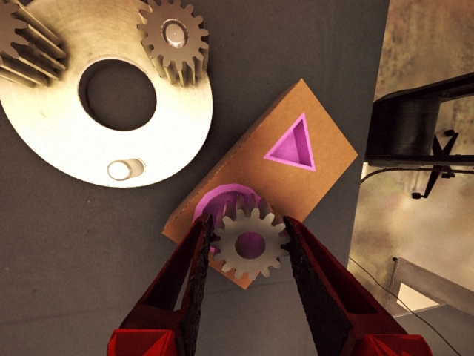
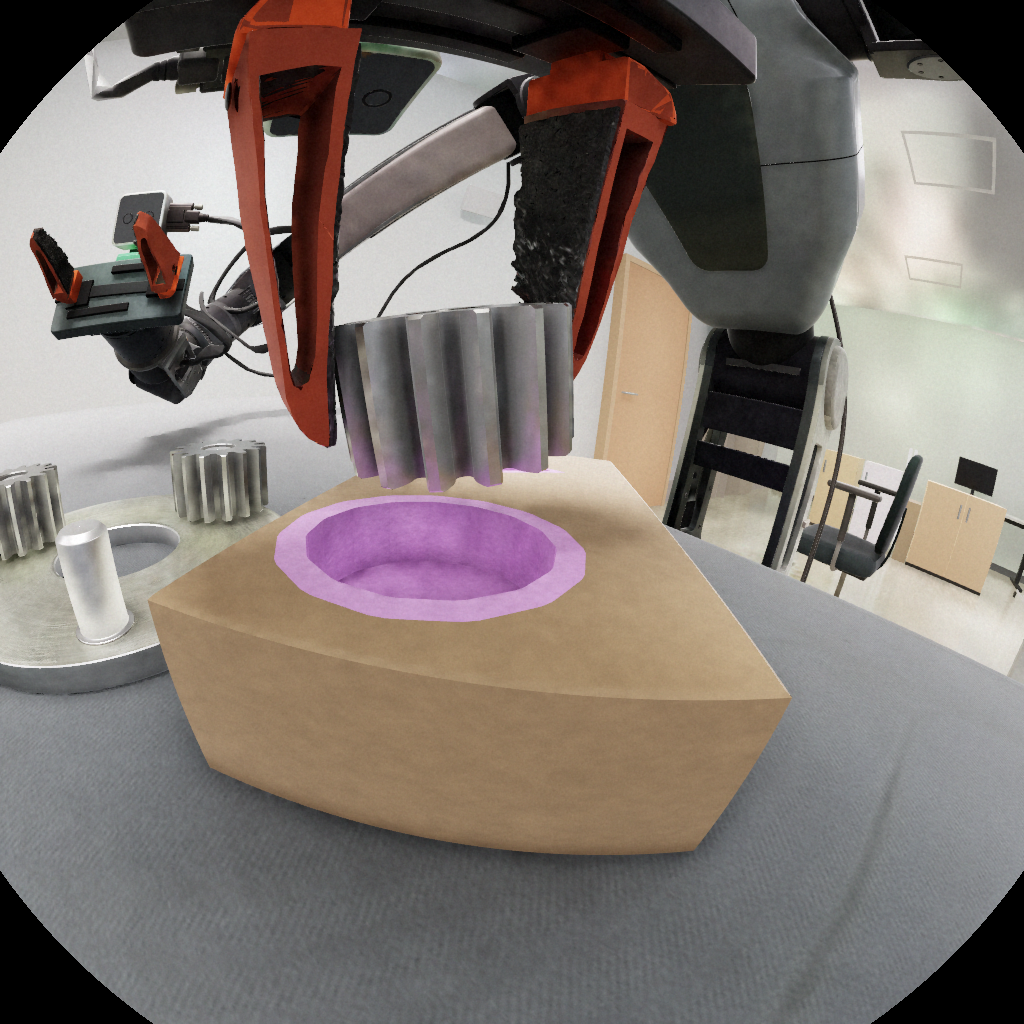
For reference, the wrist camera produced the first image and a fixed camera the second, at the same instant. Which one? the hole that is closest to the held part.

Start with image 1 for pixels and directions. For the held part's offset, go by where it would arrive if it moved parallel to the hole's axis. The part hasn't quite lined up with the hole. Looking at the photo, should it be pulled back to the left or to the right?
It should be pulled back to the left.
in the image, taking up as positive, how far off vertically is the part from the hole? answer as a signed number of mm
+4 mm
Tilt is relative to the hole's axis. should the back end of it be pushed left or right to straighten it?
right
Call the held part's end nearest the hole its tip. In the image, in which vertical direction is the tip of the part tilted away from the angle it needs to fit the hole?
Up
